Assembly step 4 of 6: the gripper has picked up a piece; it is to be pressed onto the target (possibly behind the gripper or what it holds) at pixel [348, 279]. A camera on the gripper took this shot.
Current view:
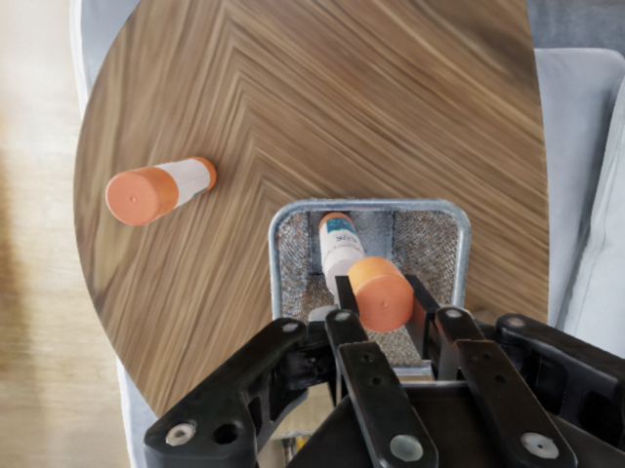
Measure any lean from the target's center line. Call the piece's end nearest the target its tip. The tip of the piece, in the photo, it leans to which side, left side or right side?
left

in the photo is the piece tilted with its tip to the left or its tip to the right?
left

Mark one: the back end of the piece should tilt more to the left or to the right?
left

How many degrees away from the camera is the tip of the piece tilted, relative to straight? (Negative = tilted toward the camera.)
3°

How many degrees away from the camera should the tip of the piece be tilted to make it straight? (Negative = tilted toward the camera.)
-3°

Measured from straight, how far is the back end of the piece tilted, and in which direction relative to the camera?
3°, toward the camera

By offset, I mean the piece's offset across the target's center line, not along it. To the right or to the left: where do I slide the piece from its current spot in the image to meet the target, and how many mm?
To the left, 11.2 mm

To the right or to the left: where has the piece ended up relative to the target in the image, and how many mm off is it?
To the right, 11.2 mm

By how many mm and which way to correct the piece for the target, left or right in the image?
11.2 mm left

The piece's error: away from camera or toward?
Toward the camera.
